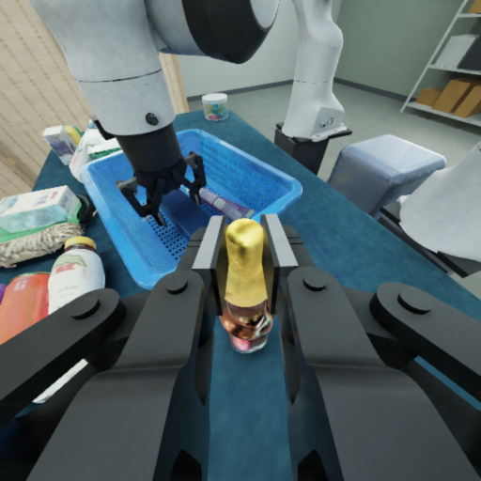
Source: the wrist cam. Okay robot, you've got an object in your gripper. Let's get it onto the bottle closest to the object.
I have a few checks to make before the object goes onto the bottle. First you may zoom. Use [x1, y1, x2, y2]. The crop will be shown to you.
[190, 200, 350, 360]
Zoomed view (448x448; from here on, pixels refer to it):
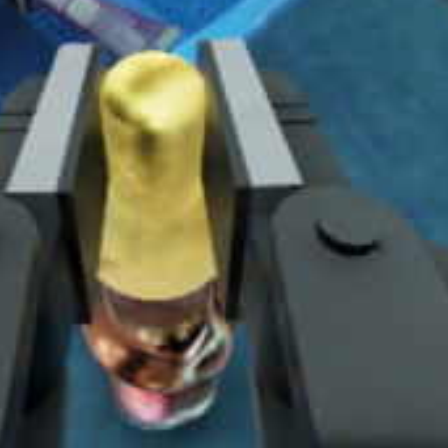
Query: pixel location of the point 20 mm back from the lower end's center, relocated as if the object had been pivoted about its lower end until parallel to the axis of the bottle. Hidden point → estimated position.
(153,173)
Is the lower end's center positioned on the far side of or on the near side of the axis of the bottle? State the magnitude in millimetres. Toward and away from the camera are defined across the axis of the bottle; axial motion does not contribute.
near side, 4.9 mm
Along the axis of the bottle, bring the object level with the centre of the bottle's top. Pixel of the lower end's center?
(157,279)
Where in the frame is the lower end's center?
(155,220)
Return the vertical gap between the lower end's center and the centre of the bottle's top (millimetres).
38.7 mm
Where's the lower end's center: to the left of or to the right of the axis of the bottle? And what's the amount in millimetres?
0.0 mm
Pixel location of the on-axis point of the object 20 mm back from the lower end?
(154,174)
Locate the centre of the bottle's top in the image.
(156,262)
